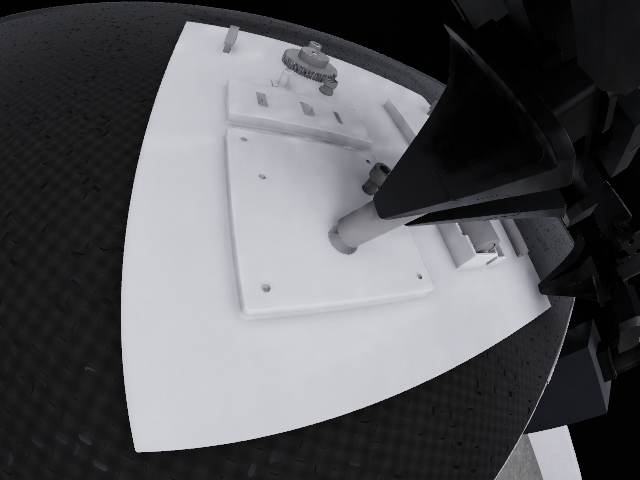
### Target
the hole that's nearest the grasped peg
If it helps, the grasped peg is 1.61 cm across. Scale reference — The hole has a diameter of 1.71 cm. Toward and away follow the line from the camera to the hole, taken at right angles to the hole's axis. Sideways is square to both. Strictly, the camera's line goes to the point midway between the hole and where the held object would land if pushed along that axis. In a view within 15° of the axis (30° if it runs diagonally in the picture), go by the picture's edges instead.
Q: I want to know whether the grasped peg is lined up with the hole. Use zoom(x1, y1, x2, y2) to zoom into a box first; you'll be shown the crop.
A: zoom(300, 160, 400, 260)
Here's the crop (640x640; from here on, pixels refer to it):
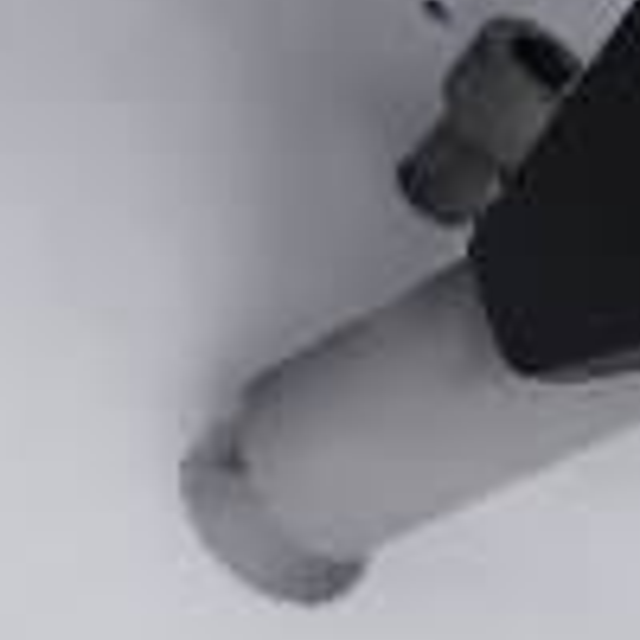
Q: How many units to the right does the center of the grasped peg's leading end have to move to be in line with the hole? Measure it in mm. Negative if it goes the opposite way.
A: 0.6
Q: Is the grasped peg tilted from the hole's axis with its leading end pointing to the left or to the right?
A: Left
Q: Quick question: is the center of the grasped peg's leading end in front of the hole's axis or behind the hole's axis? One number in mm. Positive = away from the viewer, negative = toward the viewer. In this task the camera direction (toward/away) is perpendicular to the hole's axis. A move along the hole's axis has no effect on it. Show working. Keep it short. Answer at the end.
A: Leading end at [308, 465], hole at [278, 508]
Gap along the axis ≈ 5.4 mm
Pushed straight in, it lands at [274, 501]
Its miss has a component of 1.6 px away from the viewer
Scale that way ≈ 8.76 px/mm
Offset = 1.6 / 8.76 = 0.2 mm
=> 0.2
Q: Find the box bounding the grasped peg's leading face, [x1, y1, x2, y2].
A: [234, 370, 377, 562]
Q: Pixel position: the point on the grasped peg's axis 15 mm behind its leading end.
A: [457, 388]
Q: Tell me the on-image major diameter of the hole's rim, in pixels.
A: 216 px
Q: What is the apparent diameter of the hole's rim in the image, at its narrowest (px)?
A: 149 px
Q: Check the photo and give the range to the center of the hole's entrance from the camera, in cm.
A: 14.5 cm
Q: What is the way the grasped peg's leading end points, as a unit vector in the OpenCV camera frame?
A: [-0.66, 0.36, 0.66]
